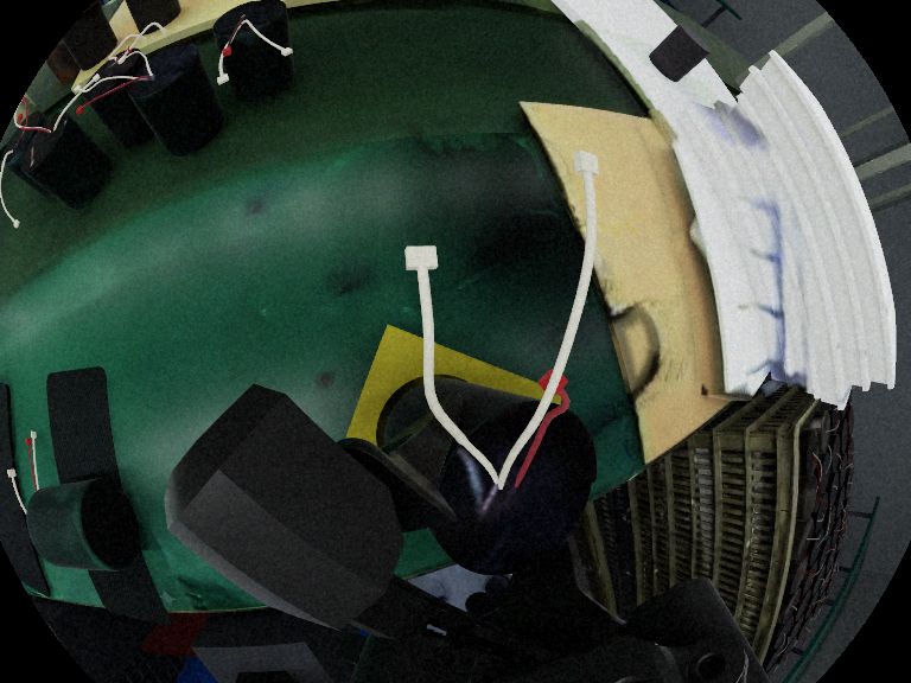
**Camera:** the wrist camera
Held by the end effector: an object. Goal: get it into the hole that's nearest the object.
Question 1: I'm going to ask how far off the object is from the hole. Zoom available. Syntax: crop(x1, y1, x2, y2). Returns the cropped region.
crop(230, 230, 640, 640)
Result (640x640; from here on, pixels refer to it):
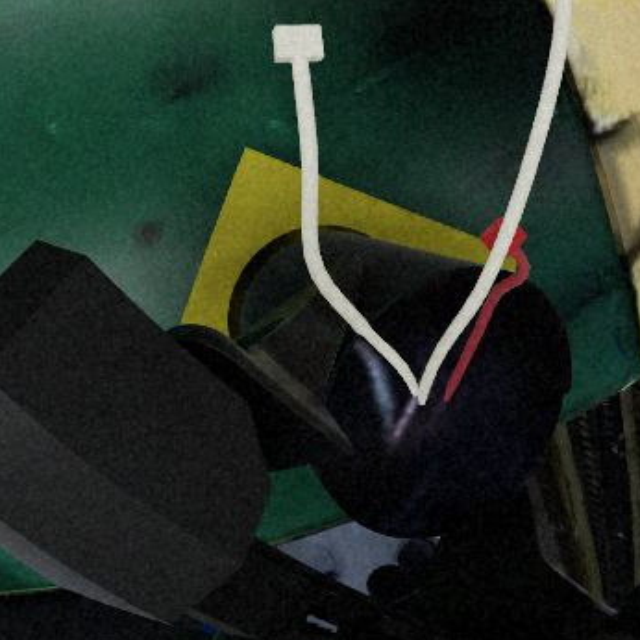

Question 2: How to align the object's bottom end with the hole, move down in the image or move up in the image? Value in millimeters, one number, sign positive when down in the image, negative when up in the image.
0.4

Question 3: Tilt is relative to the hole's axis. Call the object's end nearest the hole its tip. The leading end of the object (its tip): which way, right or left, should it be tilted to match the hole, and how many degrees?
Right, 7°

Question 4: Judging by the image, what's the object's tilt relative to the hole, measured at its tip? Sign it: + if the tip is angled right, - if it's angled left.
-7°

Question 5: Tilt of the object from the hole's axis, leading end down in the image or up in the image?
Up

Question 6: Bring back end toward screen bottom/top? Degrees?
Toward screen top, 5°

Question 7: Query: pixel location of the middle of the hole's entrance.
[325, 321]

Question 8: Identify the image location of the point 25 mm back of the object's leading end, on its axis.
[353, 339]

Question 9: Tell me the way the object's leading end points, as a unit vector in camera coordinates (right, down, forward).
[-0.37, 0.02, 0.93]

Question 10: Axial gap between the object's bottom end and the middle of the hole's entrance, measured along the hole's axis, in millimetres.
Can't tell exactly from nearly end-on: roughly 0 to 16 mm. A look from the side would help.

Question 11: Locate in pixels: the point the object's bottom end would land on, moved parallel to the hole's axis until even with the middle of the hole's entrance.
[326, 320]

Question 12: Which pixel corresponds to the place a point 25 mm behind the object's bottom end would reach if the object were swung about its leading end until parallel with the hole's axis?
[344, 334]
